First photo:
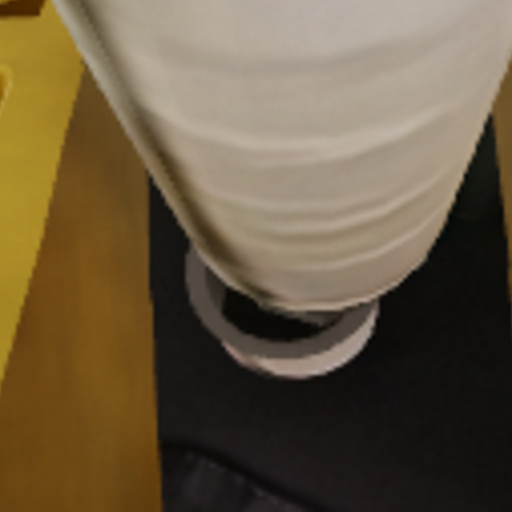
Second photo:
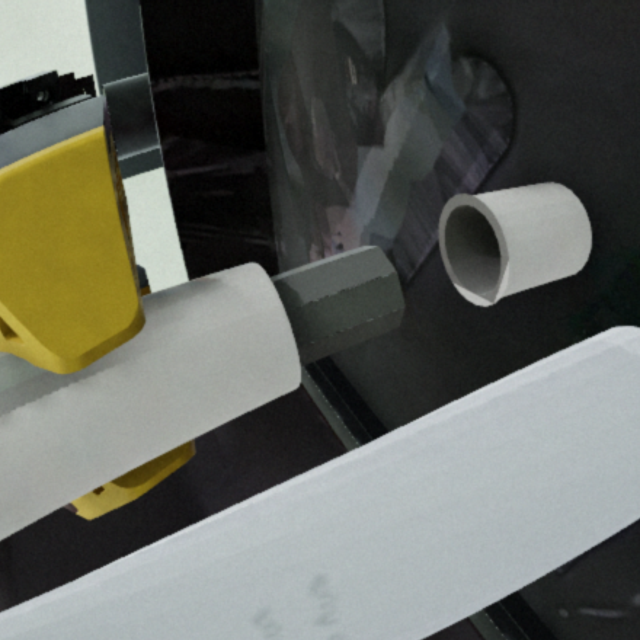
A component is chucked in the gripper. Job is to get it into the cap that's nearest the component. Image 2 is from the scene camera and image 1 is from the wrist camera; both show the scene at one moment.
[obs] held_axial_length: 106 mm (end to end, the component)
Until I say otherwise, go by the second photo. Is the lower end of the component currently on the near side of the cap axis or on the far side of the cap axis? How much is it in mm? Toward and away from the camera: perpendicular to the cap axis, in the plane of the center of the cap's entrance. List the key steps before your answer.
The second photo: leading end at (381, 286), cap at (471, 250)
The first photo: leading end at (315, 250), cap at (284, 270)
Let g be the gap along the axis, d the offset away from the second photo's camera, and s the offset downward in the second photo
s ≈ 1.7 mm
In the second photo it looks 18.4 mm out along the axis: 0.83 g + 0.56 d - 0.01 s = 18.4
In the first photo it looks 1.5 mm out along the axis: 0.24 g - 0.86 d + 0.45 s = 1.5
Solving: g = 19.2 mm, d = 4.5 mm
=> 4.5 mm to the far side
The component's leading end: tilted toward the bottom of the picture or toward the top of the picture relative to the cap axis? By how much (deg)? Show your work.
Leading end at (381, 286)
50 mm back along its center line: (129, 382)
If it were straight, that would be at (127, 379)
The difference has a component of 4.2 px toward the bottom of the picture
At about 5.85 px/mm, that's 4.2 / 5.85 = 0.7 mm
Its back end leans asin(0.7 / 50) = 1° that way, so its leading end points toward the top of the picture
=> 1 degree up
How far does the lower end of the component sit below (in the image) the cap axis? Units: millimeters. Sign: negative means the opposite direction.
1.7
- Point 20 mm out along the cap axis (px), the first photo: (275, 228)
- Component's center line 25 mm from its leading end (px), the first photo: (312, 184)
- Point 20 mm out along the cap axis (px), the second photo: (385, 275)
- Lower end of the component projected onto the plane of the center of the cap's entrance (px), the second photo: (462, 261)
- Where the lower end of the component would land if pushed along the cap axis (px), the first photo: (320, 288)
